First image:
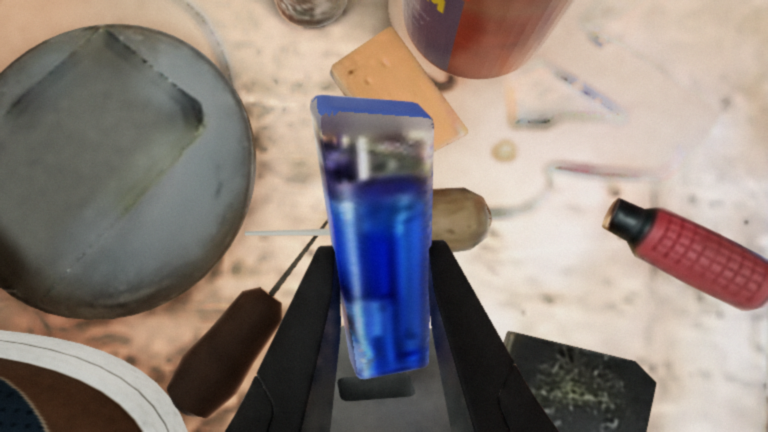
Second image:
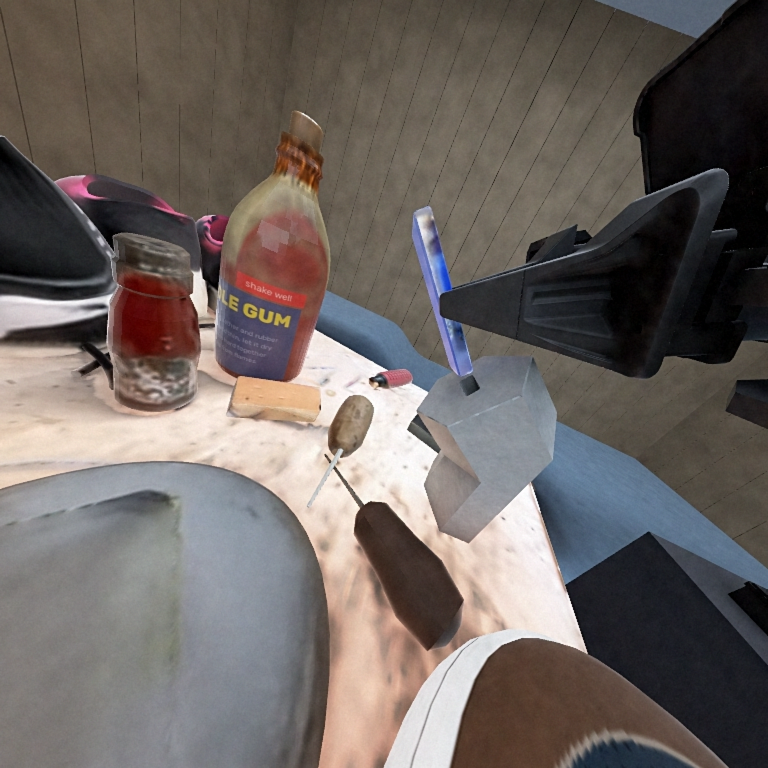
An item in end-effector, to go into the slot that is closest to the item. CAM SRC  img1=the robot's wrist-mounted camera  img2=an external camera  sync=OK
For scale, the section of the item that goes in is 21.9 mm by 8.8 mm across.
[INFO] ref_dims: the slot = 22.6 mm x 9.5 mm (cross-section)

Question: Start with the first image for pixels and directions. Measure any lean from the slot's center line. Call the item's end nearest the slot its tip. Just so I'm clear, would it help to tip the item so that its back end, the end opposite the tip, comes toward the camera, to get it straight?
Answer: No

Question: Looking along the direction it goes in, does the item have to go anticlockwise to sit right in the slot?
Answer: No

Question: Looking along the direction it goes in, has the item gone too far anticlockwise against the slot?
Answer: Yes

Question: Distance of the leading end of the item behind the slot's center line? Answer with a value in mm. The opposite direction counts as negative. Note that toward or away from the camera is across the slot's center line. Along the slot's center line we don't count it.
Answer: -0.5

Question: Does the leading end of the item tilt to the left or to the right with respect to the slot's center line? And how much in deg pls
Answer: 0°

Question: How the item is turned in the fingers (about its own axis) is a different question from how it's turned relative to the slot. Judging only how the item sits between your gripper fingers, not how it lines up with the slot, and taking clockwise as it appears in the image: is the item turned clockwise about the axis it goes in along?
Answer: No

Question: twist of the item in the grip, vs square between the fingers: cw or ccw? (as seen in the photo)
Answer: ccw
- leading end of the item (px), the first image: (389,364)
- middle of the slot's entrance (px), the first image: (375,386)
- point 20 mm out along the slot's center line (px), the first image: (370,332)
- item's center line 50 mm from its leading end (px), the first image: (380,229)
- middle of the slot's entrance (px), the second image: (468,385)
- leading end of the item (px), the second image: (461,370)
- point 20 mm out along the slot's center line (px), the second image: (453,356)
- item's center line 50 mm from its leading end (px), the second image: (437,284)
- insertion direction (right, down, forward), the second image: [0.54, 0.80, 0.27]
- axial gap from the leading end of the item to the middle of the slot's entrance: 8.5 mm
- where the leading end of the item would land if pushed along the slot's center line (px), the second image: (467,381)
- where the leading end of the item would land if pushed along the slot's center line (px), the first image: (391,386)

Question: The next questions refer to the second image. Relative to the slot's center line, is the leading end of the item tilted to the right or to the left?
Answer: left

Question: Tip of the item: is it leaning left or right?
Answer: Left.
